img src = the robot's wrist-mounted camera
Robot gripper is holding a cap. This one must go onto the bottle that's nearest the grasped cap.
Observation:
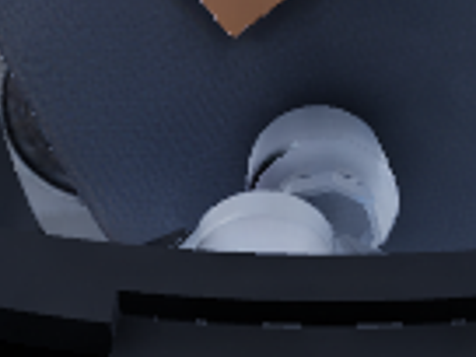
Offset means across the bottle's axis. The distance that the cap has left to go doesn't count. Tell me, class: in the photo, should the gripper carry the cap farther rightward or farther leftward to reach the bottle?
It should carry it farther rightward.

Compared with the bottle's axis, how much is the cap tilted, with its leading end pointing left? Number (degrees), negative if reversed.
-2

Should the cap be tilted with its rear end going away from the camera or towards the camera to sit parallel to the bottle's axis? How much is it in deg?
Towards, 4°

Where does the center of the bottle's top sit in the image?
(326, 233)

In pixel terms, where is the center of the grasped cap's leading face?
(264, 248)

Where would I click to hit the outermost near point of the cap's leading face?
(258, 187)

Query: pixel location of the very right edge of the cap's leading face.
(336, 243)

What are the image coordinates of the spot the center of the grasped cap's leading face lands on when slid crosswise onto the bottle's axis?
(327, 239)
